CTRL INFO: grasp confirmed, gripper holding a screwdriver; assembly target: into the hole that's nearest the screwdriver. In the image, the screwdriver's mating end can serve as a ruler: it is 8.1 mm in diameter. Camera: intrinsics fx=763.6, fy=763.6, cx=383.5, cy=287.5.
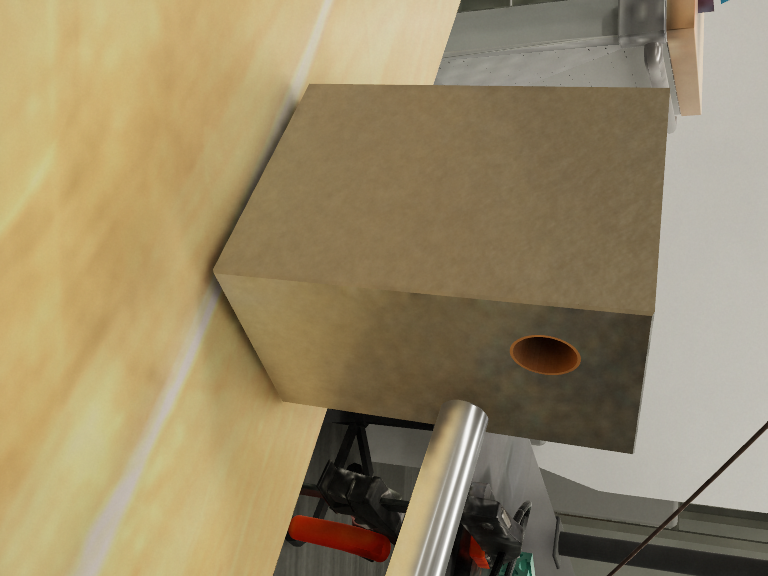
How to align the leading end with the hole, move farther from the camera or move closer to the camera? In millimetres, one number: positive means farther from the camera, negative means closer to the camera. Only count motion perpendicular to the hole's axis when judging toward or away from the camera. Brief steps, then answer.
Leading end at [465, 411], hole at [544, 355]
Gap along the axis ≈ 8.8 mm
Pushed straight in, it lands at [475, 366]
Its miss has a component of 24.9 px farther from the camera
Scale that way ≈ 3.32 px/mm
Offset = 24.9 / 3.32 = 7.5 mm
Answer: -7.5
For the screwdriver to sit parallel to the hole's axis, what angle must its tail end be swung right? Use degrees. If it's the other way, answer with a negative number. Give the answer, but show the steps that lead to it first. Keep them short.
Leading end at [465, 411]
20 mm back along its center line: [430, 527]
If it were straight, that would be at [438, 528]
The difference has a component of 8.5 px left
At about 6.84 px/mm, that's 8.5 / 6.84 = 1.2 mm
Its tail end leans asin(1.2 / 20) = 3° that way, so its leading end points right
Answer: +3
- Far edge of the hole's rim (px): [540, 372]
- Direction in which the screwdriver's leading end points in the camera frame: [0.32, -0.76, 0.56]
